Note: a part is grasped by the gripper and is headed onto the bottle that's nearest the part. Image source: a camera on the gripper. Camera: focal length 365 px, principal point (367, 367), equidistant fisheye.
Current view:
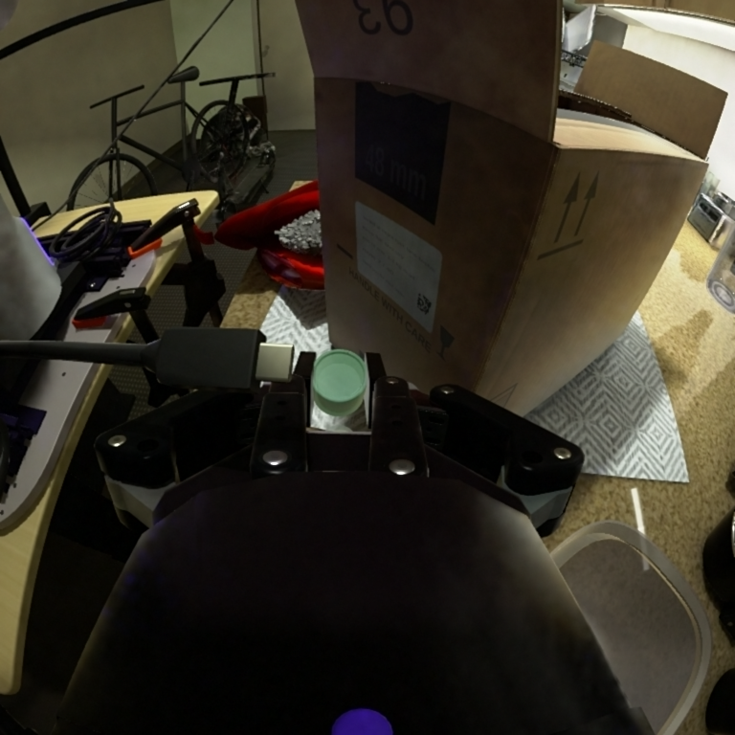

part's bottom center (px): (338, 392)
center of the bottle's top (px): (338, 440)
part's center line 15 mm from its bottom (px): (339, 379)
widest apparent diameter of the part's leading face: 51 px
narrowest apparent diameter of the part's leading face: 48 px
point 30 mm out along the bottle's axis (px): (336, 413)
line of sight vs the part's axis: 21 deg
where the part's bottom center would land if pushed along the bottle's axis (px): (340, 426)
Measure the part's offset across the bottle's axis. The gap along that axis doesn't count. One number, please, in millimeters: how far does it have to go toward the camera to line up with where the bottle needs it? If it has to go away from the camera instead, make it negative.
+8 mm
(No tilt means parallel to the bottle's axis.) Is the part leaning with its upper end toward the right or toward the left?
Its upper end is leaning toward the right.
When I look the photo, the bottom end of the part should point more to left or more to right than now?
right
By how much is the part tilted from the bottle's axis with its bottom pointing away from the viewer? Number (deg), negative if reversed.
12
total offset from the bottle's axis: 8 mm
